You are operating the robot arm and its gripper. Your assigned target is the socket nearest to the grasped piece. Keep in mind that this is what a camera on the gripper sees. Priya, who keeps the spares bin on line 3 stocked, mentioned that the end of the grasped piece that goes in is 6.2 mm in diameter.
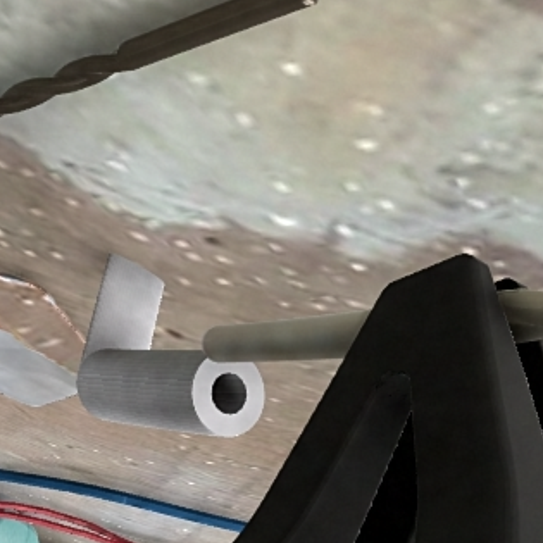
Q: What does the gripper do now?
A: Swing the grasped piece's tail end 5° to the far side, pivoting on its leading end. Shift the grasped piece 8 mm toward the bottom of the picture and 5 mm to the far side. Then slide it straight in.
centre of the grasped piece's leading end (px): (217, 344)
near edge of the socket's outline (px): (211, 393)
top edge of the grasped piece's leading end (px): (217, 325)
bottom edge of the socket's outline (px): (229, 415)
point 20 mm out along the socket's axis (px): (304, 396)
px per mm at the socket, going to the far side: 4.9
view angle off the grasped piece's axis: 29°
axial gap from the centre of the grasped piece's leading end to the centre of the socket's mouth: 5 mm
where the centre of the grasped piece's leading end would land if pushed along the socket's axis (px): (202, 344)
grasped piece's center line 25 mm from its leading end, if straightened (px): (317, 341)
